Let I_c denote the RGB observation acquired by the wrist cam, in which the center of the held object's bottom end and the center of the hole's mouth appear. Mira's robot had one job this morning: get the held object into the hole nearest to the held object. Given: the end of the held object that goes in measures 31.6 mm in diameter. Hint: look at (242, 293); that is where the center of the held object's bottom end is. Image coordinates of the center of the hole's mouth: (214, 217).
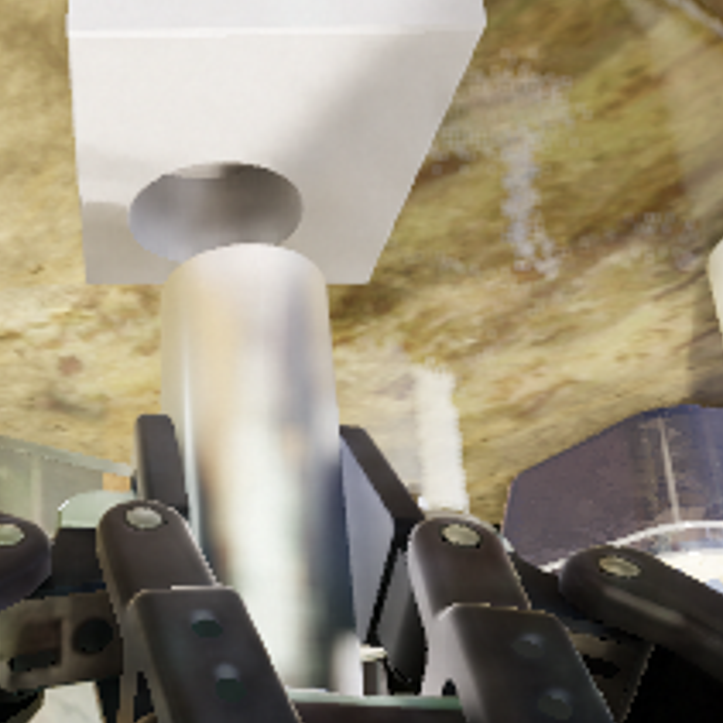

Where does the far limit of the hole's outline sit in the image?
(217, 264)
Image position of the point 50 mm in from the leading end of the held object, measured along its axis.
(251, 538)
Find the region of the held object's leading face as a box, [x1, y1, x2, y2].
[160, 242, 325, 337]
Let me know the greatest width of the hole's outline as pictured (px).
176 px
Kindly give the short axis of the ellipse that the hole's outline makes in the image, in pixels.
102 px
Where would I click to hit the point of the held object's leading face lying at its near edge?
(241, 242)
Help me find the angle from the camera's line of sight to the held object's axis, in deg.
55 degrees
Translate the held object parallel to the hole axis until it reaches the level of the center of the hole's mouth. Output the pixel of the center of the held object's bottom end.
(238, 201)
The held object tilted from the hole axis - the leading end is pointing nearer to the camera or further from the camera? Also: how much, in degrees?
Further, 5 degrees
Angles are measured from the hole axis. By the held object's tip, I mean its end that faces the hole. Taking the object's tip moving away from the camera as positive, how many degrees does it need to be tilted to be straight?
-5°
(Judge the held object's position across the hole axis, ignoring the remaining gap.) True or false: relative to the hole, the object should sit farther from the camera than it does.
True
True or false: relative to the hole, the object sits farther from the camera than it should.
False
